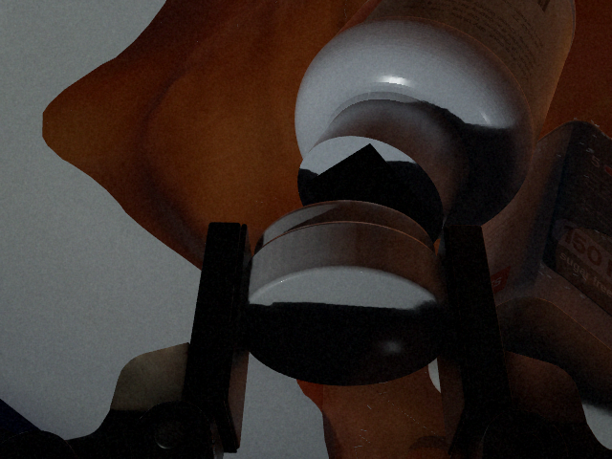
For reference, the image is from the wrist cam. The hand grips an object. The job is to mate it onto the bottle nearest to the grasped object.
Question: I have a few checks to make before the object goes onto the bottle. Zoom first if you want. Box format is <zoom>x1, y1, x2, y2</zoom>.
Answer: <zoom>260, 70, 580, 390</zoom>
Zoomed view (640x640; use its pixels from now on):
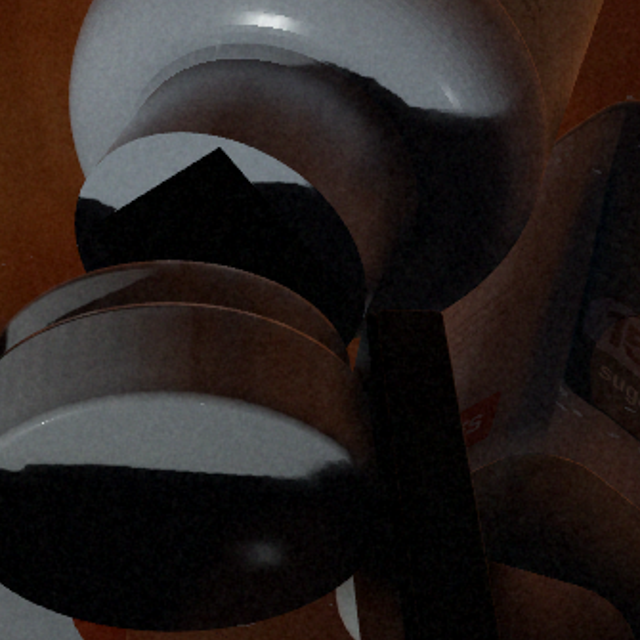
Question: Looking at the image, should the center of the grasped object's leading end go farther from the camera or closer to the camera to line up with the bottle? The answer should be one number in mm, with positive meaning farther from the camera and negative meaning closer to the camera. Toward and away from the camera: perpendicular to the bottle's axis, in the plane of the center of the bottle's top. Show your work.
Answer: Leading end at (167, 386), bottle at (214, 265)
Gap along the axis ≈ 12.0 mm
Pushed straight on, it lands at (210, 312)
Its miss has a component of 42.2 px farther from the camera
Scale that way ≈ 6.81 px/mm
Offset = 42.2 / 6.81 = 6.2 mm
Answer: -6.2
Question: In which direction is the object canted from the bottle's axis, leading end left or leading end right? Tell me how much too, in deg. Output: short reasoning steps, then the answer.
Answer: Leading end at (167, 386)
10 mm back along its center line: (167, 468)
If it were straight, that would be at (127, 455)
The difference has a component of 41.2 px right
At about 10.54 px/mm, that's 41.2 / 10.54 = 3.9 mm
Its tail end leans asin(3.9 / 10) = 23° that way, so its leading end points left
Answer: Left, 23 degrees
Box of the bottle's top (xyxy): [74, 131, 366, 382]
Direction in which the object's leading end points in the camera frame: [0.04, -0.75, 0.66]
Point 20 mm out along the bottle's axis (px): (137, 393)
